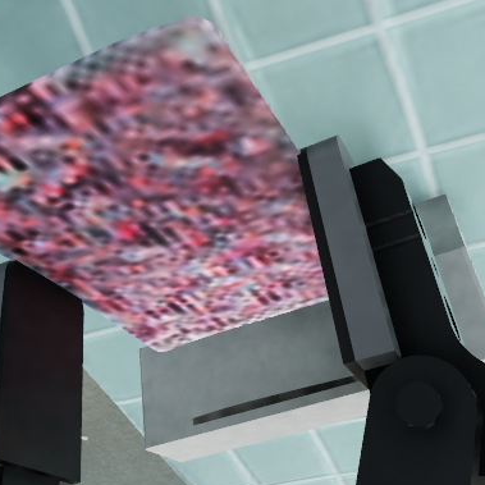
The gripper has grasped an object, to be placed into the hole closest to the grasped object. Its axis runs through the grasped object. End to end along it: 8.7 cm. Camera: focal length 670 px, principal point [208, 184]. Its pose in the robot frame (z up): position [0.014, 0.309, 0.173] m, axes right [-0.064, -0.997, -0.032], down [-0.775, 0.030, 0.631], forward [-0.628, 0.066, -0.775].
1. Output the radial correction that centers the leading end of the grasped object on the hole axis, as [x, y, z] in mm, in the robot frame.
[-5.7, 7.7, 7.1]
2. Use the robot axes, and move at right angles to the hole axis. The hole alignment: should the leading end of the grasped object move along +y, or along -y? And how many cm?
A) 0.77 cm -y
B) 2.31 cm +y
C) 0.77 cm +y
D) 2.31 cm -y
C
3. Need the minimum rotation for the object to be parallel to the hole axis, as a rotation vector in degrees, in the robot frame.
[0, -1, 0]
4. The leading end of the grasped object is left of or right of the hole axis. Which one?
Right
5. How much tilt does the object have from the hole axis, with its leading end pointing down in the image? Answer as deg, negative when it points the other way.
1
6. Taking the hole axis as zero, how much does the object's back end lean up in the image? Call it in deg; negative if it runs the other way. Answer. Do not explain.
1
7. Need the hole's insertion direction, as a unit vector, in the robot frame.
[-0.88, -0.38, -0.30]
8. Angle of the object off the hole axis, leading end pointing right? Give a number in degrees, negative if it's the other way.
0
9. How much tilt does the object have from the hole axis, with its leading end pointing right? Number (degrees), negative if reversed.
0
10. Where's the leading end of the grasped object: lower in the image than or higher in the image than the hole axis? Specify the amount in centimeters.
0.85 cm higher
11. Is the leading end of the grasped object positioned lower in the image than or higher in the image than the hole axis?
Higher
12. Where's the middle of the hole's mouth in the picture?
[288, 395]
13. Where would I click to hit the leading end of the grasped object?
[266, 317]
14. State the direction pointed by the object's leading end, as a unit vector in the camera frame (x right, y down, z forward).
[0.45, 0.49, 0.74]
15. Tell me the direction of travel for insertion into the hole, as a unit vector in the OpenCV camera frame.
[0.45, 0.48, 0.75]
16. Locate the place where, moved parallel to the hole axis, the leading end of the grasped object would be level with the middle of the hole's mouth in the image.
[315, 359]
